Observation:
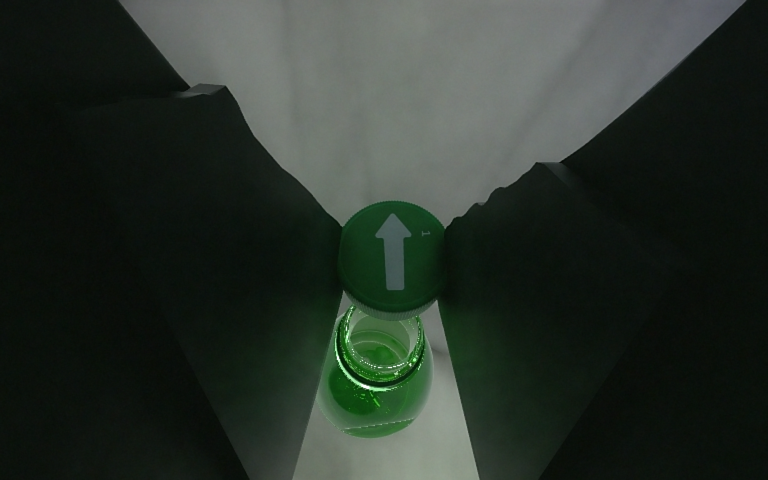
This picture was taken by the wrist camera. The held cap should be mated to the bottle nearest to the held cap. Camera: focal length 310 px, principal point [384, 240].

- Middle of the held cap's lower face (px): [392, 266]
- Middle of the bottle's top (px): [383, 328]
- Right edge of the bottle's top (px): [422, 338]
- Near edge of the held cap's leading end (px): [379, 319]
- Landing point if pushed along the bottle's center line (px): [386, 292]
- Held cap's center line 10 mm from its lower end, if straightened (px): [396, 249]
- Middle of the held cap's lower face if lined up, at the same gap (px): [389, 307]
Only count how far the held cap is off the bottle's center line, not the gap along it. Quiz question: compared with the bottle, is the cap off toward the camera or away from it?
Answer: Away from it
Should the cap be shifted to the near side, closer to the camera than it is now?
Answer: Yes
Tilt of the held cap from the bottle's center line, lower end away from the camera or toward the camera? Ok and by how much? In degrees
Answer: 10° away
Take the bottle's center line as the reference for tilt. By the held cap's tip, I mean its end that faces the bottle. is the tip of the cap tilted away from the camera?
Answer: yes
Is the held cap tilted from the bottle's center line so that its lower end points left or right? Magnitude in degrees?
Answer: 2° right
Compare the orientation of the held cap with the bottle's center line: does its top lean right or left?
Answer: Left
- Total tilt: 10°
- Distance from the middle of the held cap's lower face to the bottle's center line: 12.0 mm
